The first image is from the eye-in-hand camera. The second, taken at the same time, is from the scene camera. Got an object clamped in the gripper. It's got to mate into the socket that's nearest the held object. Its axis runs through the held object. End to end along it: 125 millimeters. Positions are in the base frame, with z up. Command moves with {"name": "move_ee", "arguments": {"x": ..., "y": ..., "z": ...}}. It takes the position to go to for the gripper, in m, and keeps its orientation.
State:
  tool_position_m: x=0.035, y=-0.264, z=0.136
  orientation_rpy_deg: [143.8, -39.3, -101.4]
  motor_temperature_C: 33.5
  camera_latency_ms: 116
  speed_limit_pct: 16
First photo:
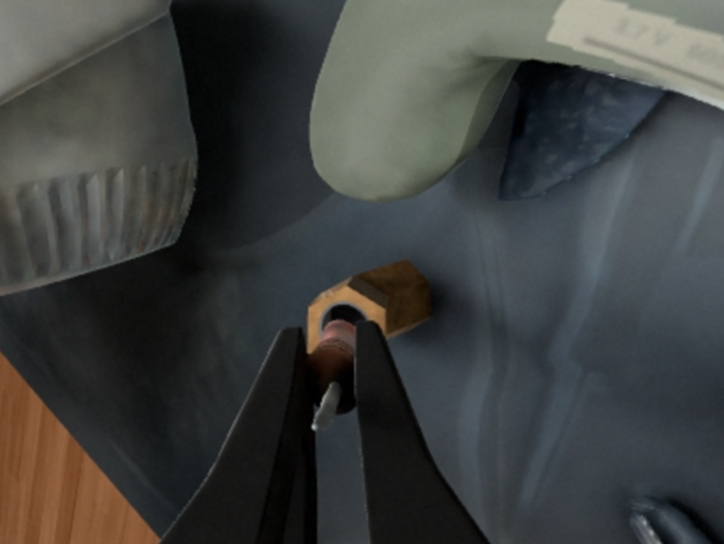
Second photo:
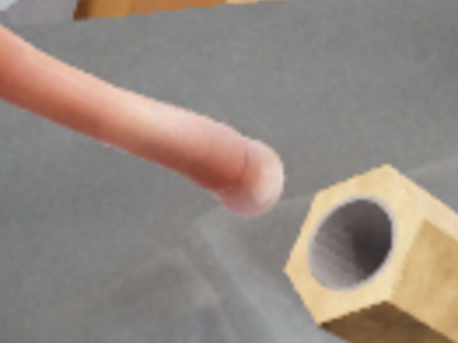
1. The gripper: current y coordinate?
-0.264 m
